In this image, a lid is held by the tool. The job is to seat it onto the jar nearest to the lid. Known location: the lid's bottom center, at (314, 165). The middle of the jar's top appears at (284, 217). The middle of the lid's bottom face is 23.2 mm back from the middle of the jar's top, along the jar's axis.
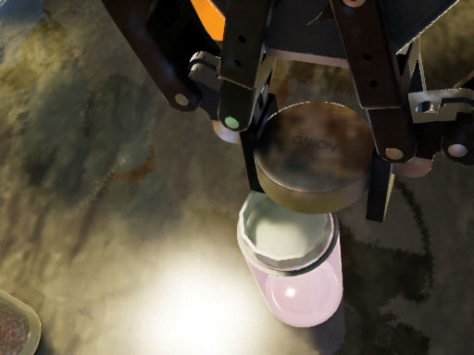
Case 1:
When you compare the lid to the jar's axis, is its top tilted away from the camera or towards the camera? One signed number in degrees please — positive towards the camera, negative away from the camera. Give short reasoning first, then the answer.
If it were straight, the lid would be seen about 32° from end-on
It's seen about 38° from end-on
Its top leans 38 - 32 = 6° away from the camera, so its bottom points towards the camera
=> -6
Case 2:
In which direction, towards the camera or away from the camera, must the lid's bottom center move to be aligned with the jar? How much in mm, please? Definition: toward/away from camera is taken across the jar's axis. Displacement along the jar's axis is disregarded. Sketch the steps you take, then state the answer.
Bottom at (314, 165), jar at (284, 217)
Gap along the axis ≈ 23.2 mm
Pushed straight on, it lands at (318, 195)
Its miss has a component of 15.0 px away from the camera
Scale that way ≈ 2.16 px/mm
Offset = 15.0 / 2.16 = 6.9 mm
=> Towards, 6.9 mm
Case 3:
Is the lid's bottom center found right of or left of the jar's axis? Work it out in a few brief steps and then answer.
Bottom at (314, 165), jar at (284, 217)
Gap along the axis ≈ 23.2 mm
Pushed straight on, it lands at (318, 195)
Its miss has a component of 37.6 px right
Scale that way ≈ 2.46 px/mm
Offset = 37.6 / 2.46 = 15.3 mm
=> Right
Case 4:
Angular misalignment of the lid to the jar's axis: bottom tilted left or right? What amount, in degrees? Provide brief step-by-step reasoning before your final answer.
Bottom at (314, 165)
10 mm back along its center line: (314, 148)
If it were straight, that would be at (313, 151)
The difference has a component of 1.7 px right
At about 2.83 px/mm, that's 1.7 / 2.83 = 0.6 mm
Its top leans asin(0.6 / 10) = 3° that way, so its bottom points left
=> Left, 3°
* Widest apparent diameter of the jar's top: 91 px
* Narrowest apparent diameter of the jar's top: 81 px
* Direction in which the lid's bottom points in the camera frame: [0.14, 0.60, 0.78]
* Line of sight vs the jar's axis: 27°
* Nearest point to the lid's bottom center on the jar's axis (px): (277, 189)
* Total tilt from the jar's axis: 7°
